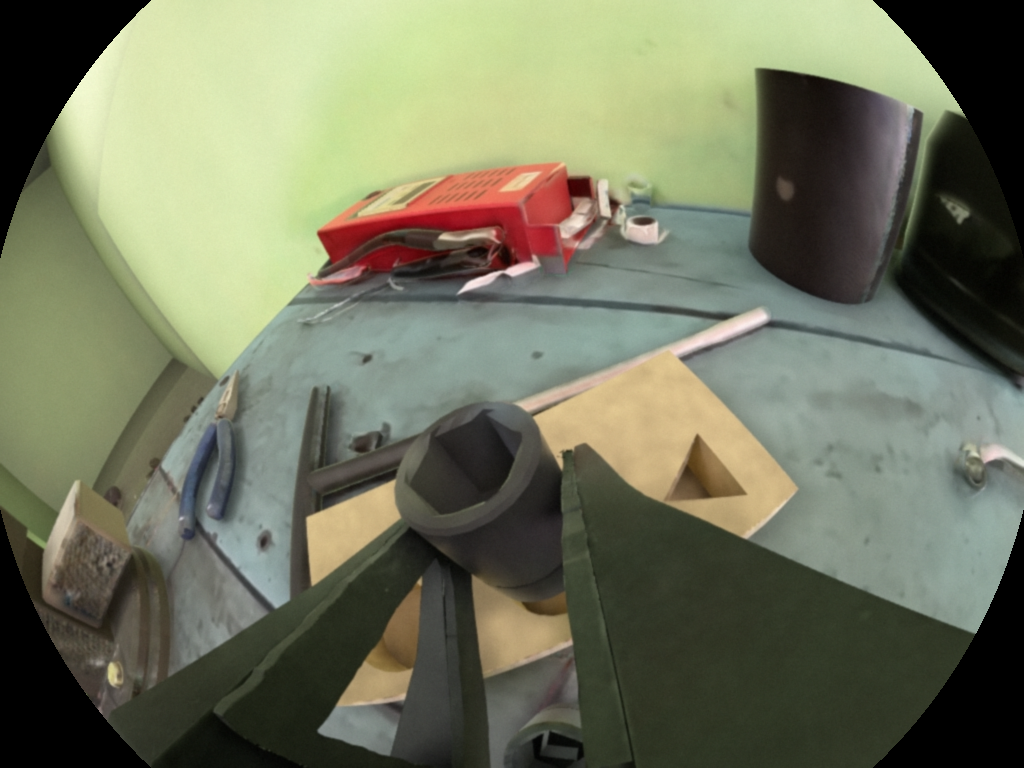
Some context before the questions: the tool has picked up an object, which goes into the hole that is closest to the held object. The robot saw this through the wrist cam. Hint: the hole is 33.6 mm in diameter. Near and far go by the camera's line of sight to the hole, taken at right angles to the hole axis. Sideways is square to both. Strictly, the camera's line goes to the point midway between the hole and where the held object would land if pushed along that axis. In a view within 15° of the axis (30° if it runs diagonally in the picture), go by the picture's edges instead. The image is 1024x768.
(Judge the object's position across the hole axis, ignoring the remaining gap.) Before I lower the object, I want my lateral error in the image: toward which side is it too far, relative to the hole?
The left.
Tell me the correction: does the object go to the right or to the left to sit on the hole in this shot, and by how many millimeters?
To the right, 1.6 millimeters
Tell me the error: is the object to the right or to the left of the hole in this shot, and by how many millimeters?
To the left, 1.6 millimeters
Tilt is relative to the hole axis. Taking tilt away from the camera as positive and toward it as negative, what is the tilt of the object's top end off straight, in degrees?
+12°
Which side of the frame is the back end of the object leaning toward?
Left
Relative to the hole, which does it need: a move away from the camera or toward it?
away
